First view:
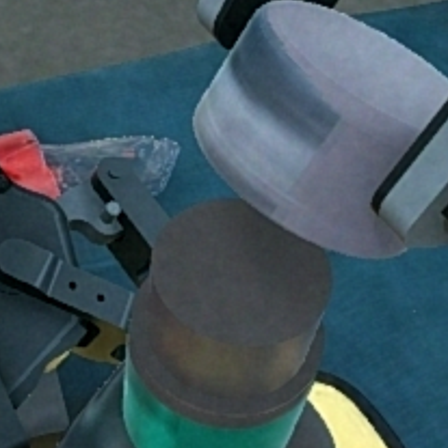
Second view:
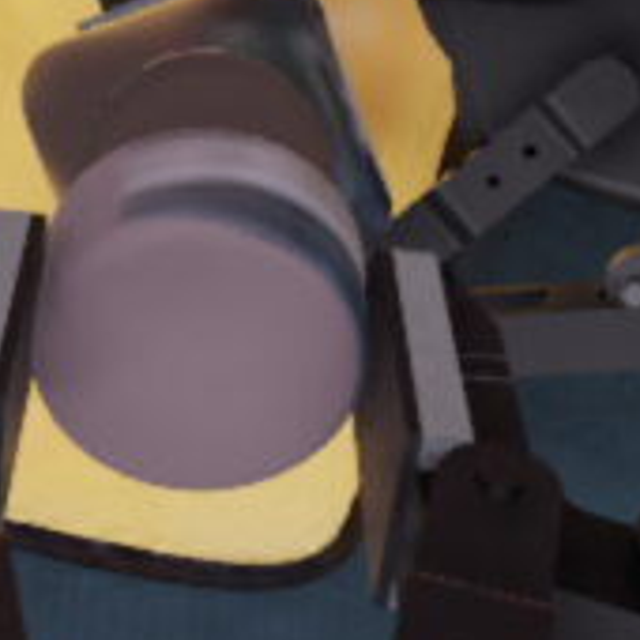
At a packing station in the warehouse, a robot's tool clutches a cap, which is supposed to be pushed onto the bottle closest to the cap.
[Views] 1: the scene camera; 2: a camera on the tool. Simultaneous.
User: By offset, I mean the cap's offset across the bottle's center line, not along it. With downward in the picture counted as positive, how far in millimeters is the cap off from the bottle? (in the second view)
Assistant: +8.2 mm
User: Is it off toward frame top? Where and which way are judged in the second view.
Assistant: No
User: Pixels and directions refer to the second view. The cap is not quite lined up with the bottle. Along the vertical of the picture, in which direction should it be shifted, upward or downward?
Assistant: Upward
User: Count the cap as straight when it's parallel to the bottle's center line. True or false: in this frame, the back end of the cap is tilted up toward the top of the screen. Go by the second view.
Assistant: False
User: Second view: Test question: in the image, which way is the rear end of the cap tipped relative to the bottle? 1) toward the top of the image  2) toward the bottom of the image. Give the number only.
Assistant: 2
